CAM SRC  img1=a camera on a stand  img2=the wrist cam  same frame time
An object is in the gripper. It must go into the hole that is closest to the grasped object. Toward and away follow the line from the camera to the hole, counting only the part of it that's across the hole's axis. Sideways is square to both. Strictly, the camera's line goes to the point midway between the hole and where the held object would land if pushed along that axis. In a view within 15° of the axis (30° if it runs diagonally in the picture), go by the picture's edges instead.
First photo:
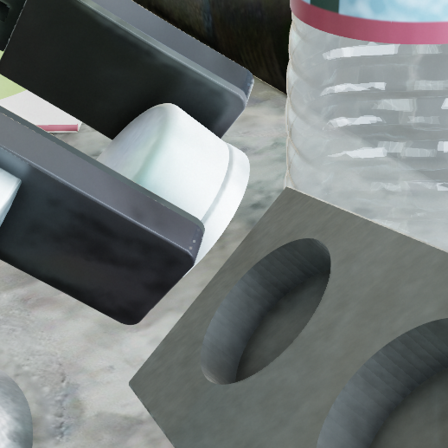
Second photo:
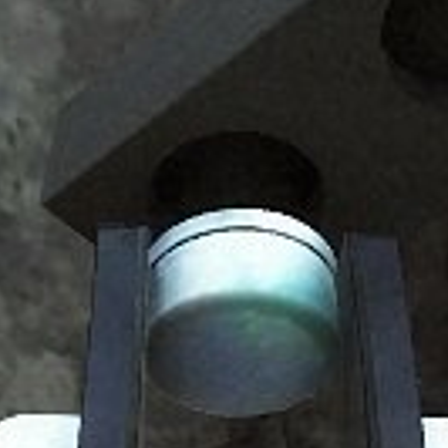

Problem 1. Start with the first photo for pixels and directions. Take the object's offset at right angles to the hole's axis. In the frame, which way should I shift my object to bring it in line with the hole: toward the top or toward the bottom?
bottom
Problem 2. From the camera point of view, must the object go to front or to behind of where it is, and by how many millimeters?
To behind, 1.8 mm
